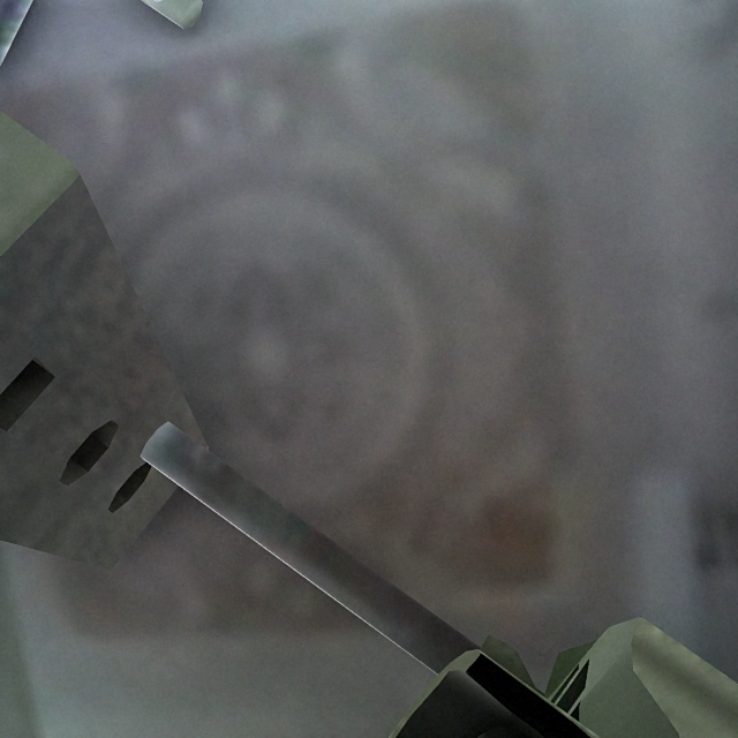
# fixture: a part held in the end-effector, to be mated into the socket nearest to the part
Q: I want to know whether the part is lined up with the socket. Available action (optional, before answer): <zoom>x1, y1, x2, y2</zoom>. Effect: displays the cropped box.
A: <zoom>30, 320, 430, 720</zoom>
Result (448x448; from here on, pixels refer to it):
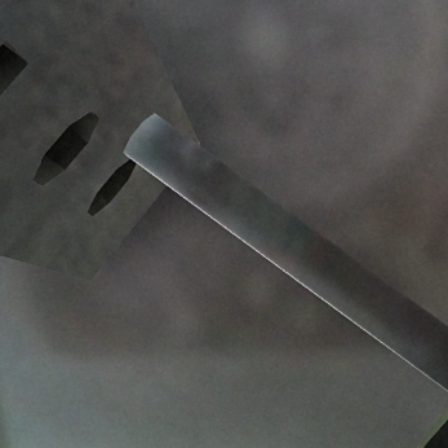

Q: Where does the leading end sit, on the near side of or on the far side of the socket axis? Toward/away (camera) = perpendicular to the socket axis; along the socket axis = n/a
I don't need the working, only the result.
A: far side

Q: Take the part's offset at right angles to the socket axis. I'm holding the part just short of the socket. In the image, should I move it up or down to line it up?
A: down

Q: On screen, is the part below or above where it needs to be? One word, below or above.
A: above

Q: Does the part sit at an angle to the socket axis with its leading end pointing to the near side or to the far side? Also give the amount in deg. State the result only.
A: 0°

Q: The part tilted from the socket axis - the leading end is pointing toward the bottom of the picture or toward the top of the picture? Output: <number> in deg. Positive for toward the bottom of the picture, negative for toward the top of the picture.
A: 1
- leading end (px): (140, 134)
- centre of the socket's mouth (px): (67, 148)
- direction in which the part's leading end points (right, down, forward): [-0.82, -0.57, 0.10]
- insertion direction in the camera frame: [-0.81, -0.58, 0.10]

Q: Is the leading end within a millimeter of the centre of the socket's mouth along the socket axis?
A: no
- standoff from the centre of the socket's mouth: 4 mm
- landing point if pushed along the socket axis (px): (109, 111)
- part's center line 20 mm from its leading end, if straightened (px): (315, 265)
